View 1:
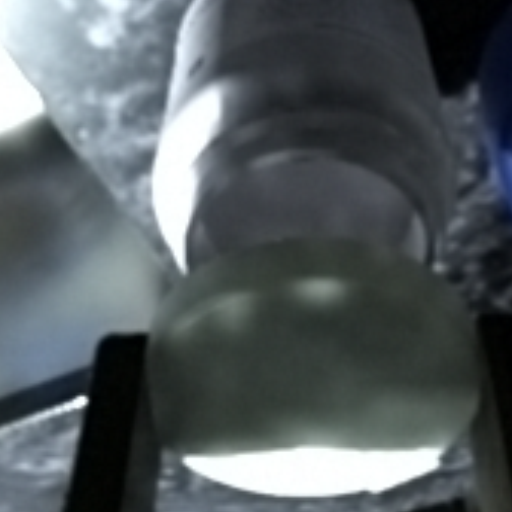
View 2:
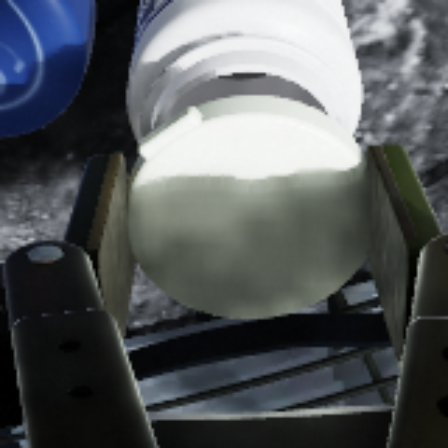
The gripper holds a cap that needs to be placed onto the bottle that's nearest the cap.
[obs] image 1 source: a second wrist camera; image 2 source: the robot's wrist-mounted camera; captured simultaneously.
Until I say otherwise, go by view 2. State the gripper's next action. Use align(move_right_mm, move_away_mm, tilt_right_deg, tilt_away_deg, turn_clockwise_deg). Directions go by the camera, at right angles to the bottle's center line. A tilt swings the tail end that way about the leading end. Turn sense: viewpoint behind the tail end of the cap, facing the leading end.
align(-0.2, 1.6, 1, 4, 0)
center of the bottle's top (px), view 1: [309, 257]
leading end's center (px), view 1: [310, 357]
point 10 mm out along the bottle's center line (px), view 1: [310, 303]
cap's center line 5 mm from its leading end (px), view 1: [312, 387]
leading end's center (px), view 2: [250, 201]
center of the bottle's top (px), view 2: [246, 147]
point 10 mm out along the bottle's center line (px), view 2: [248, 178]
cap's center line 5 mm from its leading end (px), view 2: [251, 217]
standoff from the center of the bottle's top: 19 mm
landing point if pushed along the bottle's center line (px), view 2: [247, 140]
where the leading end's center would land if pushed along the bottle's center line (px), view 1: [307, 266]

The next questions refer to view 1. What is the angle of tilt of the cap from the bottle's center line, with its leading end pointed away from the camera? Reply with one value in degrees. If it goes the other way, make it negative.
-4
